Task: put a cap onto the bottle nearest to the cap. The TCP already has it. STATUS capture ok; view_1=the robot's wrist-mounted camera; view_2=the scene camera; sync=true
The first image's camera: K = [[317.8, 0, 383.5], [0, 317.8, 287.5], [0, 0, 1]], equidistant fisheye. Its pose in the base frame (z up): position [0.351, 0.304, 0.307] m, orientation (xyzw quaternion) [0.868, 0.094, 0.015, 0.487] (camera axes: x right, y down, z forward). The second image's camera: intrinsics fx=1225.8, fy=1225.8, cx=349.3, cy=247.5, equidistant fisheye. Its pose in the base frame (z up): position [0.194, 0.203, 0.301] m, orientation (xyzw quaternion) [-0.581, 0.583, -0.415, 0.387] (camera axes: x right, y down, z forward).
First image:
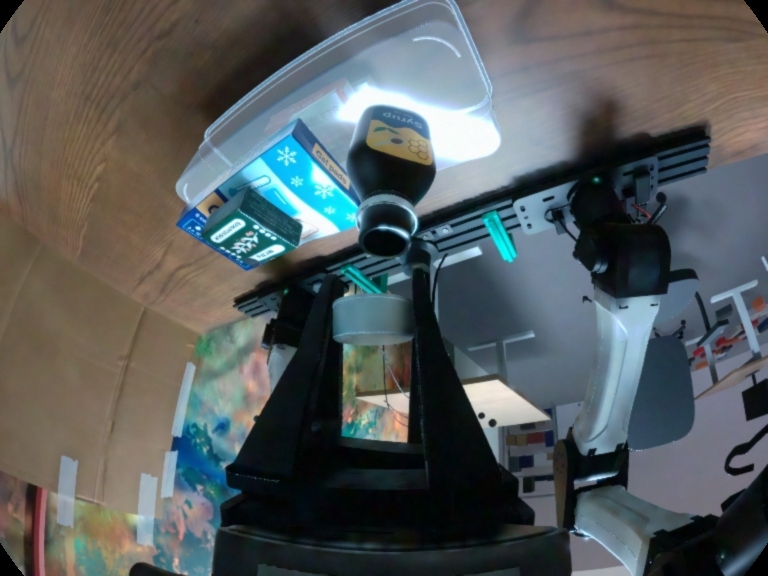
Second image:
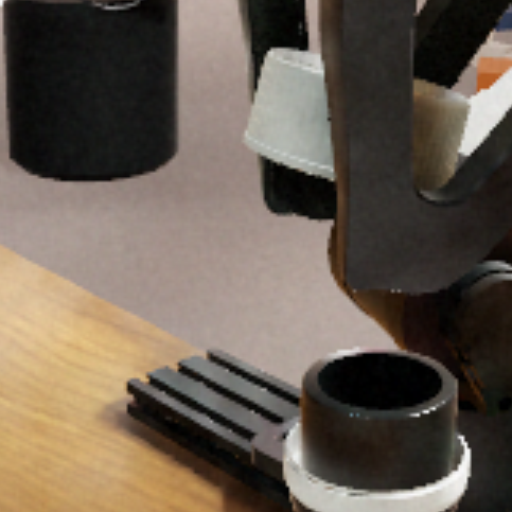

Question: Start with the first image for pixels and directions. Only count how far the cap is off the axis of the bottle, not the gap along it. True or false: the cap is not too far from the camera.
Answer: True
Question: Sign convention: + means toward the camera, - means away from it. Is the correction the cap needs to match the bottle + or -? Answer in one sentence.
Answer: The correction is -.
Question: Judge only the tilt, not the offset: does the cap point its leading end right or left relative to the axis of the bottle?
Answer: left
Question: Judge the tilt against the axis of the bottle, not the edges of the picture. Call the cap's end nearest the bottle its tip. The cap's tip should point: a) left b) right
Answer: b
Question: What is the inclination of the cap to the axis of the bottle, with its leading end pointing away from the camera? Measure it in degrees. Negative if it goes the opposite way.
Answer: -13
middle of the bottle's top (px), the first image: (384, 243)
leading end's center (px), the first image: (372, 304)
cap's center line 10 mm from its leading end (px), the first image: (373, 330)
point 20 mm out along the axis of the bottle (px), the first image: (381, 279)
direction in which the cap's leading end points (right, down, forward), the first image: [-0.02, -0.95, 0.31]
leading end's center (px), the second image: (346, 165)
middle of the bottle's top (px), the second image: (379, 380)
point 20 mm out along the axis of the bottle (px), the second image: (385, 261)
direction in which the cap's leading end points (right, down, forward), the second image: [-0.24, 0.94, 0.22]
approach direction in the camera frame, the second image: [-0.03, 0.93, 0.36]
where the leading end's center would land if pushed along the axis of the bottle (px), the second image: (339, 389)
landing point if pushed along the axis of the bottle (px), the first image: (379, 233)
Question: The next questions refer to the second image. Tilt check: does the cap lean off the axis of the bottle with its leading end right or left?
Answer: left
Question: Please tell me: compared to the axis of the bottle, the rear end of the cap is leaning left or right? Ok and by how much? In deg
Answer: 12° right
